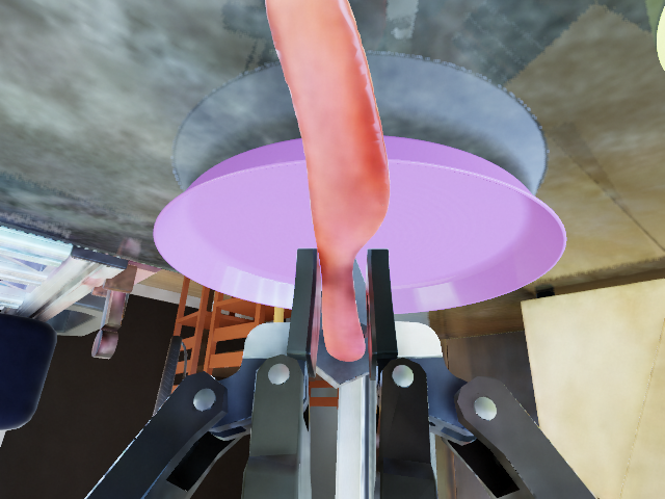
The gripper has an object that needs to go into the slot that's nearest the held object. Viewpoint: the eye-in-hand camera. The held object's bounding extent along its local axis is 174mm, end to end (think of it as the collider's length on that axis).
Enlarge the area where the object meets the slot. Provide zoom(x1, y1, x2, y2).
zoom(270, 290, 420, 440)
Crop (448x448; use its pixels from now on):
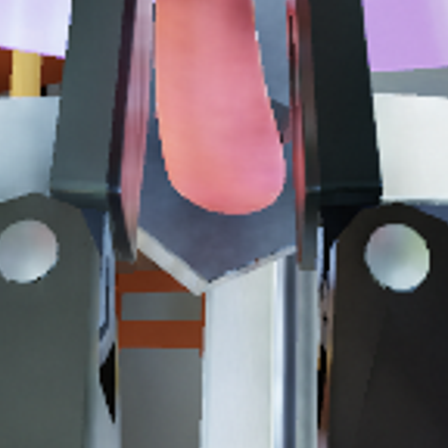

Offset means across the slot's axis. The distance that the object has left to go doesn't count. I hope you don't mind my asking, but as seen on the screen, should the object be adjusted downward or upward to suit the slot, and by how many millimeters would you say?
Upward, 15.6 mm

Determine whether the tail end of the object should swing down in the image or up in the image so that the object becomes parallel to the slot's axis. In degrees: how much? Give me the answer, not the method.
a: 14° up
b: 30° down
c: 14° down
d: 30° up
c

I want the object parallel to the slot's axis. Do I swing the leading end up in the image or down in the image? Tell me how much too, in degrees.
Up, 14°

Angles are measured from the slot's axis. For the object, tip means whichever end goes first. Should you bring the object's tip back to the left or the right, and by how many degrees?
The left, 5°

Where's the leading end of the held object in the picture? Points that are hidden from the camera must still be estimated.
(227,208)

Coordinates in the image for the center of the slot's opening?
(225,117)

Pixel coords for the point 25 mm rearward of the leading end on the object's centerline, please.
(225,145)

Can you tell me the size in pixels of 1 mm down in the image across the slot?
5.7

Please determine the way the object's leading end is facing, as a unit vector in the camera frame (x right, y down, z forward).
[0.04, 0.60, 0.80]

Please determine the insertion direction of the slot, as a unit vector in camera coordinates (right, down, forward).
[-0.04, 0.39, 0.92]

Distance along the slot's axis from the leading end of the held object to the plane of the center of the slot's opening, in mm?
Can't tell exactly when looking along the axis: about 0 to 5 mm. A side view would settle it.

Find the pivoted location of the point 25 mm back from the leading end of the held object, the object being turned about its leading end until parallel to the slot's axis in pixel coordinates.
(240,186)

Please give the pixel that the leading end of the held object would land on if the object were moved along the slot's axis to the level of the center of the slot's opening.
(227,208)
